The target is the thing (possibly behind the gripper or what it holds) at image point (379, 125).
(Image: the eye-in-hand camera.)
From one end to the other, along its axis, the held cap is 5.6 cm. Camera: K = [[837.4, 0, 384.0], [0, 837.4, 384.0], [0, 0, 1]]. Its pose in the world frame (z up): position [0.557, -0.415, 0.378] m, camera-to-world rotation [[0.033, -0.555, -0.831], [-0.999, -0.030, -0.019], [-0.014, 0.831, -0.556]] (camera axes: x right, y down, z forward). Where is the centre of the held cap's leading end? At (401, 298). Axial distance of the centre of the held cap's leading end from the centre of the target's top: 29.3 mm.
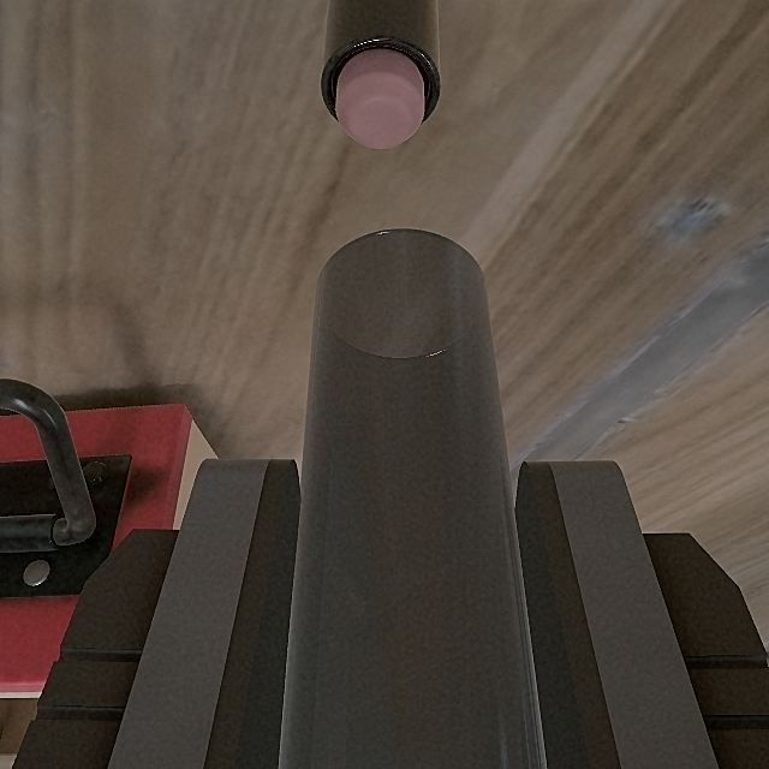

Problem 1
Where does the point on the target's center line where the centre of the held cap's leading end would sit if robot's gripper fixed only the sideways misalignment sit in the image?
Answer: (375, 301)
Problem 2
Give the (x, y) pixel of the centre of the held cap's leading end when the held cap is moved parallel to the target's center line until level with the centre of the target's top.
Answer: (401, 121)
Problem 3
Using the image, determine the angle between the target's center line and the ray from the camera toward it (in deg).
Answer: 39.0
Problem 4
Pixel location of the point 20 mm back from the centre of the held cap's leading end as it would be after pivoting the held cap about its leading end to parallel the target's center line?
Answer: (400, 461)
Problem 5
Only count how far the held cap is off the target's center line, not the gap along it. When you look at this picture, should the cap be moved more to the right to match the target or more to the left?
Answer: left
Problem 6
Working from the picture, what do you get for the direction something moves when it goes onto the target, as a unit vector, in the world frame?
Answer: [0.00, 0.00, -1.00]
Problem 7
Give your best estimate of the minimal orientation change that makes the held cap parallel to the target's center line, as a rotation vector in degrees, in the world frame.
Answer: [-1, -10, 0]
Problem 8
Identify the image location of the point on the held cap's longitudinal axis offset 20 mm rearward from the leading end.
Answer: (404, 440)
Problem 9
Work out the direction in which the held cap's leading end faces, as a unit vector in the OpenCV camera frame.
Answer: [0.00, -0.73, 0.69]
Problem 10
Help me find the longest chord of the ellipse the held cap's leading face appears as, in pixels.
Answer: 172
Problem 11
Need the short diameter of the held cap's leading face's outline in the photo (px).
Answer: 131
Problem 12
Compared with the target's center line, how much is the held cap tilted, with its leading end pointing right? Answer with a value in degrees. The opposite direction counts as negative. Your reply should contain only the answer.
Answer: -0.8
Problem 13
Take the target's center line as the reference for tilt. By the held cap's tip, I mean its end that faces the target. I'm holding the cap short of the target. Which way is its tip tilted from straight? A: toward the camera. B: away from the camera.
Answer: B
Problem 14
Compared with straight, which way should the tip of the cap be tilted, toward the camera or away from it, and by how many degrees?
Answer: Toward the camera, 9.8°
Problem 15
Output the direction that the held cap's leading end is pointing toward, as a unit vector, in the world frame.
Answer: [-0.17, 0.01, -0.99]
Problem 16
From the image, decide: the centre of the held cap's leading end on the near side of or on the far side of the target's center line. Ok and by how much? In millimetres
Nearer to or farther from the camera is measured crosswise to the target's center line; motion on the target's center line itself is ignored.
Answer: 0.6 mm to the near side
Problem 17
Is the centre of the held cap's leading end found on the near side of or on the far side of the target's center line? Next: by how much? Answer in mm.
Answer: 0.6 mm to the near side
